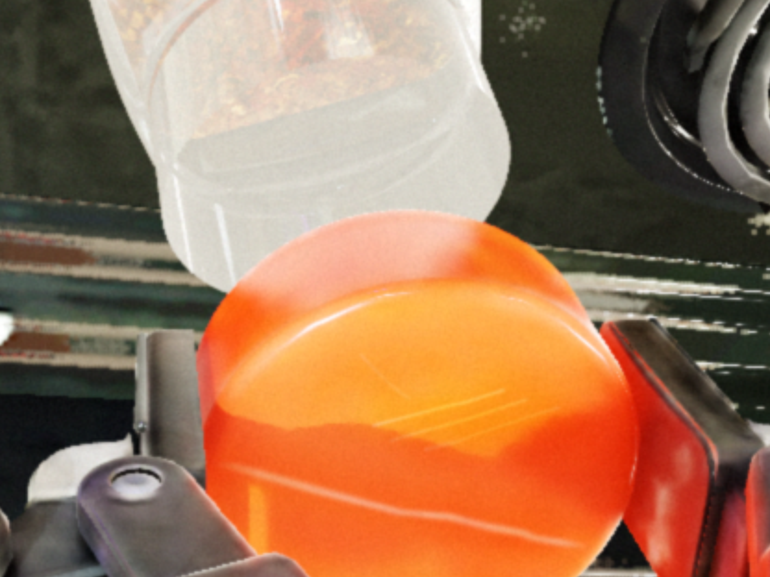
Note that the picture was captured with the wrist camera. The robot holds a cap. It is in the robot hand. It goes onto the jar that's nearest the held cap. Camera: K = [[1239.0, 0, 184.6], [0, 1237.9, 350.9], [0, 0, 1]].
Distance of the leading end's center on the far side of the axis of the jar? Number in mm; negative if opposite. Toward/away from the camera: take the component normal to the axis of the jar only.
12.0
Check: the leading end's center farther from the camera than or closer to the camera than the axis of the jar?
farther
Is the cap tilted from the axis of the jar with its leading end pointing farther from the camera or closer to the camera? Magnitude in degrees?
farther, 24.4°
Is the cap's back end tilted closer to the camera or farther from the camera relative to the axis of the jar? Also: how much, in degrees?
closer, 24.4°
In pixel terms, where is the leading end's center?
(389, 394)
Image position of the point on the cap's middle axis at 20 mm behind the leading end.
(416, 478)
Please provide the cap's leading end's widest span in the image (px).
409 px
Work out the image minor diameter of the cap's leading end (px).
339 px
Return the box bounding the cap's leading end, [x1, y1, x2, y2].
[188, 207, 592, 553]
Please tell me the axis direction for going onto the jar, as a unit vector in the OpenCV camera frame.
[-0.11, -0.80, 0.59]
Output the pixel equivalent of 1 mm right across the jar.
7.1
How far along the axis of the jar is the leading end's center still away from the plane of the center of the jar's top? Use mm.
27.3 mm
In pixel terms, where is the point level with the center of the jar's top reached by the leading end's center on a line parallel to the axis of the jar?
(350, 246)
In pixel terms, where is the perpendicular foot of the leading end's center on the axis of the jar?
(374, 346)
